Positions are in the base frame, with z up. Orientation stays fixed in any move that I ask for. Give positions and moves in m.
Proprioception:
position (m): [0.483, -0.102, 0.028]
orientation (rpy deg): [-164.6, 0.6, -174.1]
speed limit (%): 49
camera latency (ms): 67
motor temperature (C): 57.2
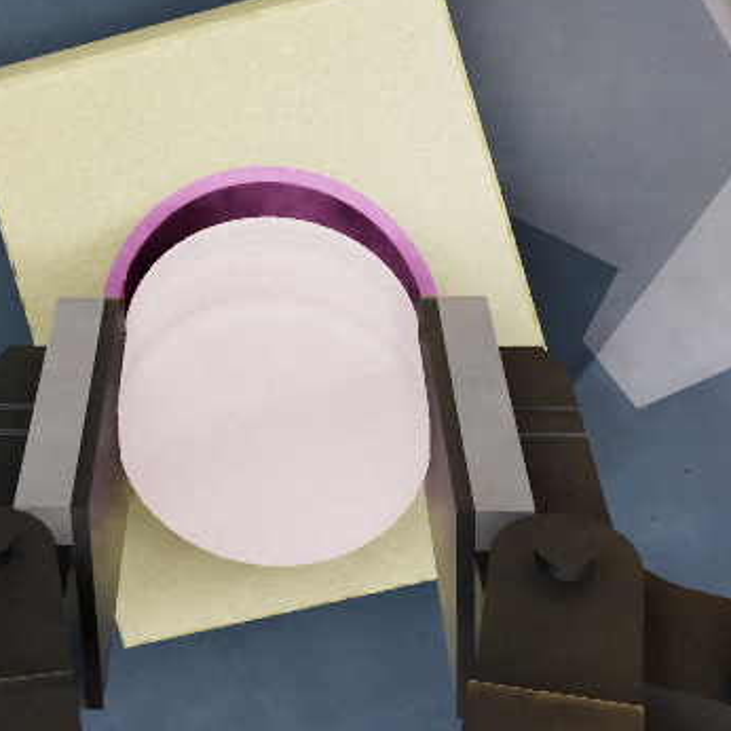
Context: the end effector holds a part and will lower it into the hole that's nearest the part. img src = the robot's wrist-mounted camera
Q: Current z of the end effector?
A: 0.028 m
